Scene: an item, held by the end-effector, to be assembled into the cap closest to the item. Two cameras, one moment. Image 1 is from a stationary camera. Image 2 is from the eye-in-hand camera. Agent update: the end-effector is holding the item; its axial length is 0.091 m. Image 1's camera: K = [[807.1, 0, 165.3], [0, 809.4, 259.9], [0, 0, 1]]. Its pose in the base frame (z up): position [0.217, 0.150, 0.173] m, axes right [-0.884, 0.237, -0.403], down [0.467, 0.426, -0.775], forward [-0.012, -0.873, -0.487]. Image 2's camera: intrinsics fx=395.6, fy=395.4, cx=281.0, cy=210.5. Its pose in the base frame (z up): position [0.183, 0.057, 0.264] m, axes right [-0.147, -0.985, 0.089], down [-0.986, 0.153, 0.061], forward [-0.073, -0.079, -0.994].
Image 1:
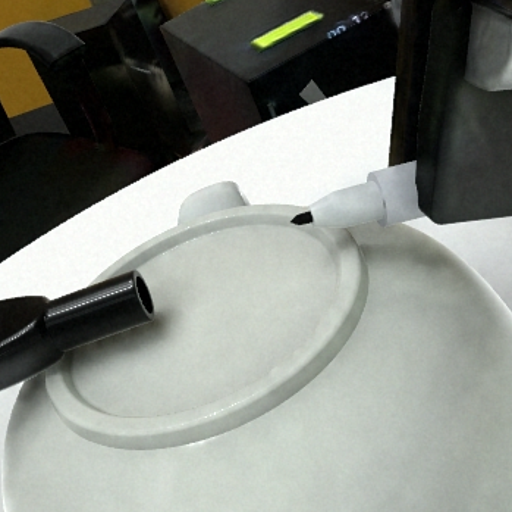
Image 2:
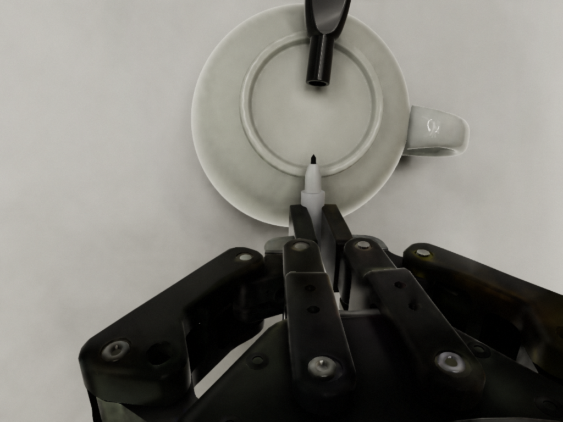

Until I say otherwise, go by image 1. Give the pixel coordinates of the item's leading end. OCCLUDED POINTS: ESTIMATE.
x=289, y=222
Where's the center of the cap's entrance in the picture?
x=144, y=294
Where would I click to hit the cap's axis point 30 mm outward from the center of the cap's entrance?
x=297, y=239
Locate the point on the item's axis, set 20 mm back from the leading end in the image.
x=398, y=194
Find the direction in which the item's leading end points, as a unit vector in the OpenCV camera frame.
[-0.97, 0.25, 0.00]
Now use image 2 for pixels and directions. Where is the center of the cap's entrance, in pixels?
x=317, y=83
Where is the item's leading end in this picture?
x=313, y=154
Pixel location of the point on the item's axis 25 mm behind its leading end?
x=312, y=211
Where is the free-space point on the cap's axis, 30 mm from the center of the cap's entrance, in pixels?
x=309, y=154
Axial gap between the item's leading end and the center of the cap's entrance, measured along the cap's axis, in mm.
29.7 mm
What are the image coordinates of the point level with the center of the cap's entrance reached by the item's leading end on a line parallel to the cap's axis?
x=321, y=82
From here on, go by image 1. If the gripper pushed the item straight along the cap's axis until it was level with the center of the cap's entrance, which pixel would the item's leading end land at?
x=137, y=277
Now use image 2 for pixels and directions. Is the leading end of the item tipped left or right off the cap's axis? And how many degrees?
Left, 6 degrees
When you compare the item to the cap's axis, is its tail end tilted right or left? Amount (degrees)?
Right, 6 degrees
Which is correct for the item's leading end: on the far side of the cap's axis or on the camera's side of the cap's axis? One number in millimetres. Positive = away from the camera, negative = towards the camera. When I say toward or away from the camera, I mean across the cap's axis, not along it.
-2.9
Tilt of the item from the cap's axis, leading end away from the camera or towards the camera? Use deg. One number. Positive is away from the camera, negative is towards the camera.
-12
